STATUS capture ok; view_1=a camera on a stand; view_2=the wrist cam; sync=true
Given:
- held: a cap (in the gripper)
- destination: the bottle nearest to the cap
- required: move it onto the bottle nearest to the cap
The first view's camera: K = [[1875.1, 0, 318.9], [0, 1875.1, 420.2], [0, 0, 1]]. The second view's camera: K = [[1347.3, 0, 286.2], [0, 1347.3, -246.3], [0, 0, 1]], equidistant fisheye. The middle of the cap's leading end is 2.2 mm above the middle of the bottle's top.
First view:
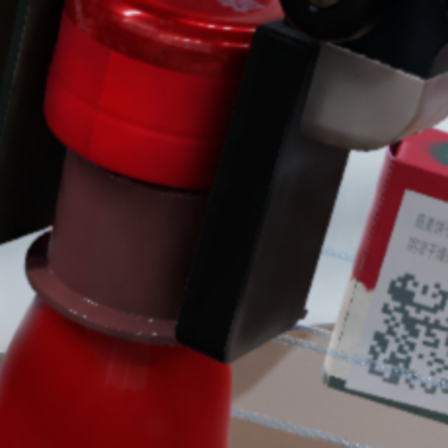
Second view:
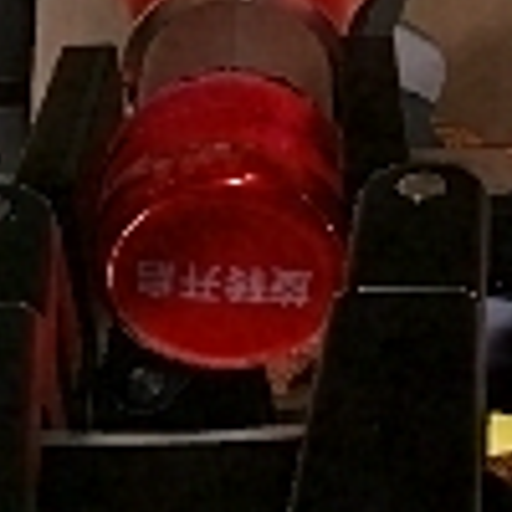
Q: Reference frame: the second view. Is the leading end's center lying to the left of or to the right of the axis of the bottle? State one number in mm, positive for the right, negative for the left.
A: -0.5

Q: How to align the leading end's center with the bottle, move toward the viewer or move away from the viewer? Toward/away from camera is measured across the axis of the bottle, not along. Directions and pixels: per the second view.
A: Toward

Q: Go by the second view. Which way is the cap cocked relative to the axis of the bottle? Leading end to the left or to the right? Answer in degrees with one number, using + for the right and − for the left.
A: 0
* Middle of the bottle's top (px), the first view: (168, 150)
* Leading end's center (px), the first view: (160, 134)
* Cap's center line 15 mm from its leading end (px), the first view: (186, 16)
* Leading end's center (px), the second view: (228, 177)
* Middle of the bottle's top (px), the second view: (233, 154)
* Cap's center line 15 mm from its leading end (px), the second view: (225, 258)
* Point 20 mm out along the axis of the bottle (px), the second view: (230, 262)
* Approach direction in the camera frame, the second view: [-0.02, -0.30, 0.96]
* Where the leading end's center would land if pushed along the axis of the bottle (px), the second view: (228, 166)
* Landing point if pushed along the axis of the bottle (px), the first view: (156, 151)

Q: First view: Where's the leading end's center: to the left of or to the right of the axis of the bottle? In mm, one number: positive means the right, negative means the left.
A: -1.3

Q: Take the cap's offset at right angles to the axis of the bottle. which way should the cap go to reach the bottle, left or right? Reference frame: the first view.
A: right

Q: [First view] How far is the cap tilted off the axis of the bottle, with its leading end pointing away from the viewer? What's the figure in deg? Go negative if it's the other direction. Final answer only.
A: 0
